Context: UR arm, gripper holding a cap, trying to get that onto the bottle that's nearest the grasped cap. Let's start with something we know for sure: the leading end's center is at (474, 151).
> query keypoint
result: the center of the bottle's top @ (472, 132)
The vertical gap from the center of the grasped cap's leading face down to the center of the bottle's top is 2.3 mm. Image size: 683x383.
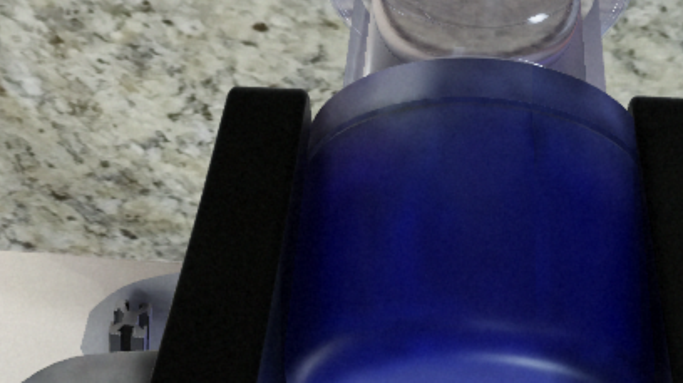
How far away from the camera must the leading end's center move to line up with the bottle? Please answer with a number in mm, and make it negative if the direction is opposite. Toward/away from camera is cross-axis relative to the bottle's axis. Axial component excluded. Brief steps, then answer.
Leading end at (474, 151), bottle at (472, 132)
Gap along the axis ≈ 2.3 mm
Pushed straight on, it lands at (475, 130)
Its miss has a component of 2.4 px towards the camera
Scale that way ≈ 6.2 px/mm
Offset = 2.4 / 6.2 = 0.4 mm
=> 0.4
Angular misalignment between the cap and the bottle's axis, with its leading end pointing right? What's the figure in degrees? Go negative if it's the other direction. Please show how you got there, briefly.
Leading end at (474, 151)
20 mm back along its center line: (471, 374)
If it were straight, that would be at (469, 368)
The difference has a component of 1.4 px right
At about 12.72 px/mm, that's 1.4 / 12.72 = 0.1 mm
Its tail end leans asin(0.1 / 20) = 0° that way
=> 0
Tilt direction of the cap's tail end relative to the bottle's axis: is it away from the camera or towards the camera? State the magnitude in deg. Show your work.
Leading end at (474, 151)
20 mm back along its center line: (471, 374)
If it were straight, that would be at (469, 368)
The difference has a component of 6.7 px away from the camera
At about 5.42 px/mm, that's 6.7 / 5.42 = 1.2 mm
Its tail end leans asin(1.2 / 20) = 3° that way, so its leading end points towards the camera
=> away, 3 deg
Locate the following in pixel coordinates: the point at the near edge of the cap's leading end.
(477, 54)
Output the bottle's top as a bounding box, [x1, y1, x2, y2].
[339, 46, 611, 205]
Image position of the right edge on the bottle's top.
(610, 138)
